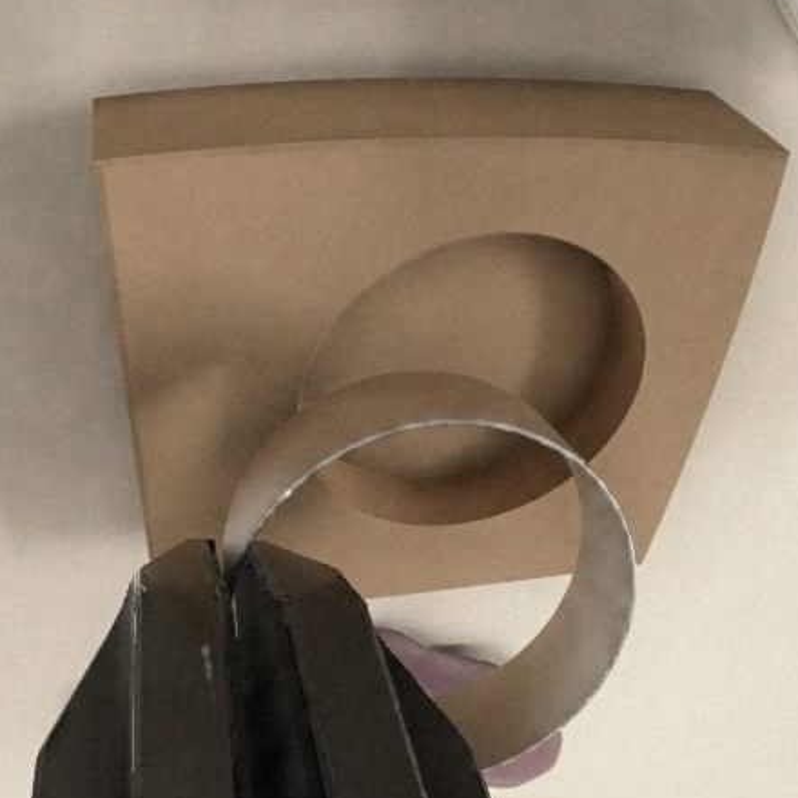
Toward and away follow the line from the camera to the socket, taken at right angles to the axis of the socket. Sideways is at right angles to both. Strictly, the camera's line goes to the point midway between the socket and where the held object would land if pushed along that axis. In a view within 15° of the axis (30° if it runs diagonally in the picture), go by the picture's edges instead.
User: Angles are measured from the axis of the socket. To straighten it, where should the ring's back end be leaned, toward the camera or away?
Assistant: It should be leaned away from the camera.

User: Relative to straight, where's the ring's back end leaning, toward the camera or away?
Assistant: It's leaning toward the camera.

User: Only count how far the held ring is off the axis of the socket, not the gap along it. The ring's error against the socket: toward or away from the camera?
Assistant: Away

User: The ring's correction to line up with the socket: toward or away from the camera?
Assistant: Toward

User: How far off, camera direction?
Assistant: 3.7 mm too far from the camera.

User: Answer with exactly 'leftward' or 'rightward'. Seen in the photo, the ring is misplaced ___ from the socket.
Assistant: leftward
